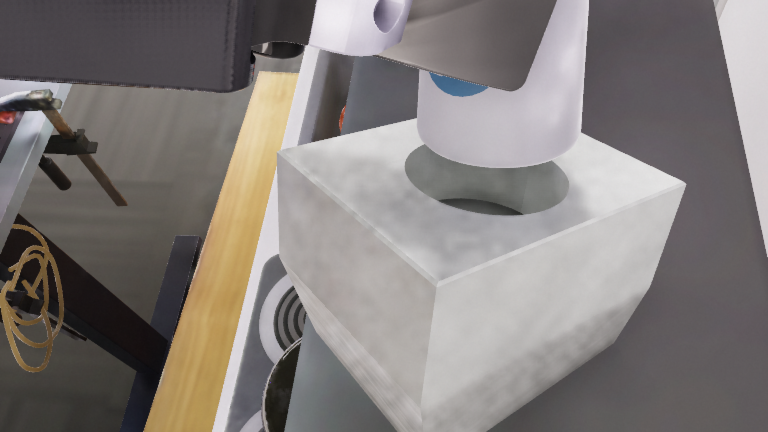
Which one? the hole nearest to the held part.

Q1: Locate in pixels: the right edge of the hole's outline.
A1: x=569, y=185
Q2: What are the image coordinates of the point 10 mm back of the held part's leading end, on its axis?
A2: x=499, y=93
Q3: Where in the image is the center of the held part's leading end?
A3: x=496, y=136
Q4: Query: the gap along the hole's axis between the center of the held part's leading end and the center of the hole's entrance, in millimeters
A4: 6.3
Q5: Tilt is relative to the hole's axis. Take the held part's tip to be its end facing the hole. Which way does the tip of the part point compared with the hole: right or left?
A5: Right
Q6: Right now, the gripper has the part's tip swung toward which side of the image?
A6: Right
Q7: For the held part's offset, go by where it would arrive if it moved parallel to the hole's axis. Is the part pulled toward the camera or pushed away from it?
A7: pushed
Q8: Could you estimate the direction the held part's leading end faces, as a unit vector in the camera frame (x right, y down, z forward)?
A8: [0.04, 0.86, 0.51]
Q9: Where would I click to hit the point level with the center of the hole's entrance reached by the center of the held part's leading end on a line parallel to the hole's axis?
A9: x=492, y=162
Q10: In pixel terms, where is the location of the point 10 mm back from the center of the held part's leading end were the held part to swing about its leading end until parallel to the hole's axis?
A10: x=503, y=93
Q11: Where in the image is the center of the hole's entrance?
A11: x=486, y=172
